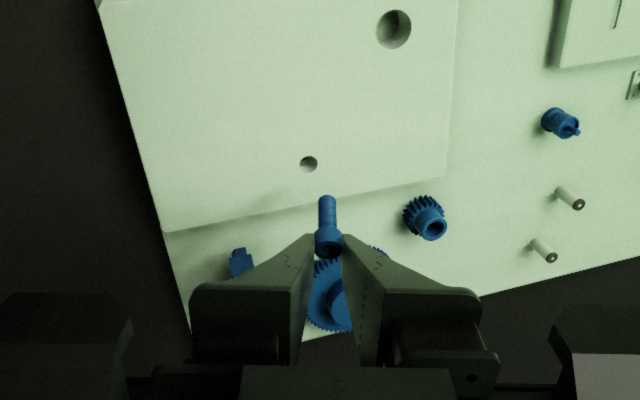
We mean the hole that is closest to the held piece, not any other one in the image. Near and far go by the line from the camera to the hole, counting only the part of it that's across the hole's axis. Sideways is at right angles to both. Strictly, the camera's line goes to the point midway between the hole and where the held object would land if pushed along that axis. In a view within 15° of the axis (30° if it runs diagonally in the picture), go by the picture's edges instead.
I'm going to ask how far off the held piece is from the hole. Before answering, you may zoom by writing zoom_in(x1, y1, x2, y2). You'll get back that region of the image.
zoom_in(260, 120, 420, 280)
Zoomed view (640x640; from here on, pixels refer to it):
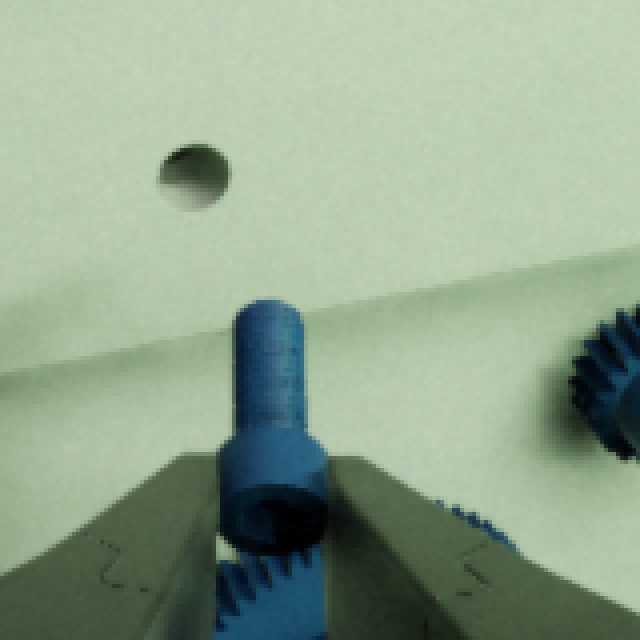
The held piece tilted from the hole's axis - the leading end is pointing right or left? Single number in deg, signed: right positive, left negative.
19
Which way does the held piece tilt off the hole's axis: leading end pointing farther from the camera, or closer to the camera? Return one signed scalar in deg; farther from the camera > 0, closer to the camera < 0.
-9
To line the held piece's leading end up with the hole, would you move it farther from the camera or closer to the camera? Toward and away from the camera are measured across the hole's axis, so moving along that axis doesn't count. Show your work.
Leading end at [268, 323], hole at [193, 179]
Gap along the axis ≈ 23.6 mm
Pushed straight in, it lands at [217, 229]
Its miss has a component of 55.6 px farther from the camera
Scale that way ≈ 7.0 px/mm
Offset = 55.6 / 7.0 = 7.9 mm
Answer: Closer
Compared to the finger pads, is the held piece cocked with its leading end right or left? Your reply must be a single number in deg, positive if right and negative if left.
-1
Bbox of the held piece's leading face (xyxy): [232, 298, 304, 348]
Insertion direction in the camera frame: [-0.26, -0.49, 0.83]
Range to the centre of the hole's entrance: 24.1 cm
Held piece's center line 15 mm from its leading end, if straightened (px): [306, 392]
